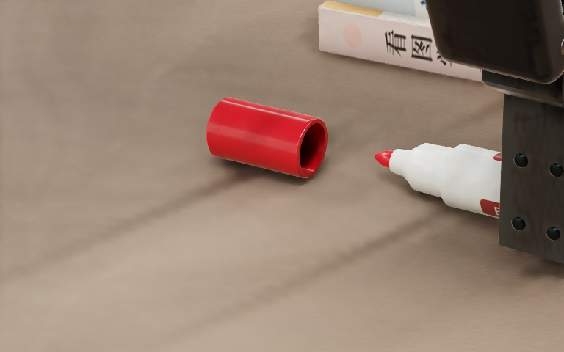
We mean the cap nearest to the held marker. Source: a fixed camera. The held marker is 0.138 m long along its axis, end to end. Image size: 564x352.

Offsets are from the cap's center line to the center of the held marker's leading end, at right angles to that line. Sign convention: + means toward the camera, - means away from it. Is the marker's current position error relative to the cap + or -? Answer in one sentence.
The error is -.

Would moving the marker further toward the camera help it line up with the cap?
Yes

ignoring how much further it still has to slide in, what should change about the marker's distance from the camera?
make it closer

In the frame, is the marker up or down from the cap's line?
It's up from the line in the frame.

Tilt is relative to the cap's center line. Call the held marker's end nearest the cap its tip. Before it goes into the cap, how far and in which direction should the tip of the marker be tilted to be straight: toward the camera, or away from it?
4° toward the camera

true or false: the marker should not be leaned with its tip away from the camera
true
